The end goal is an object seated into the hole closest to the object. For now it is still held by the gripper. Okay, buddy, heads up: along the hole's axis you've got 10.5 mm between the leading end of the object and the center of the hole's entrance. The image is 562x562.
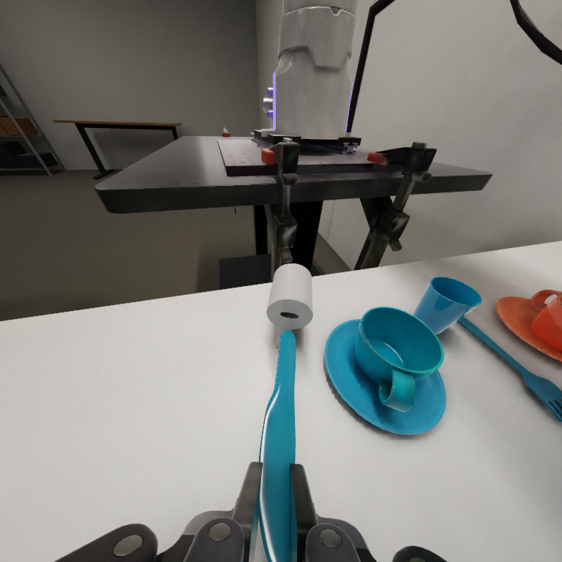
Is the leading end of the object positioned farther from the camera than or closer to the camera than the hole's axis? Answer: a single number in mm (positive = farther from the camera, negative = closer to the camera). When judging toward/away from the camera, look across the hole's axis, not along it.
5.4
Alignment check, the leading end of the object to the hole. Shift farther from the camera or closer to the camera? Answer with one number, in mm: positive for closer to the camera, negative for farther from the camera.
5.4
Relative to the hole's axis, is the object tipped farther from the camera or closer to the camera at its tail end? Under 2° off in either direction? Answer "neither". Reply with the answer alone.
Closer
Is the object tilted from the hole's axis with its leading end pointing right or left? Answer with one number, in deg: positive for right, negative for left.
-1
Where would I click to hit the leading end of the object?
(288, 330)
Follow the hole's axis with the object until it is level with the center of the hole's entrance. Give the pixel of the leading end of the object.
(289, 319)
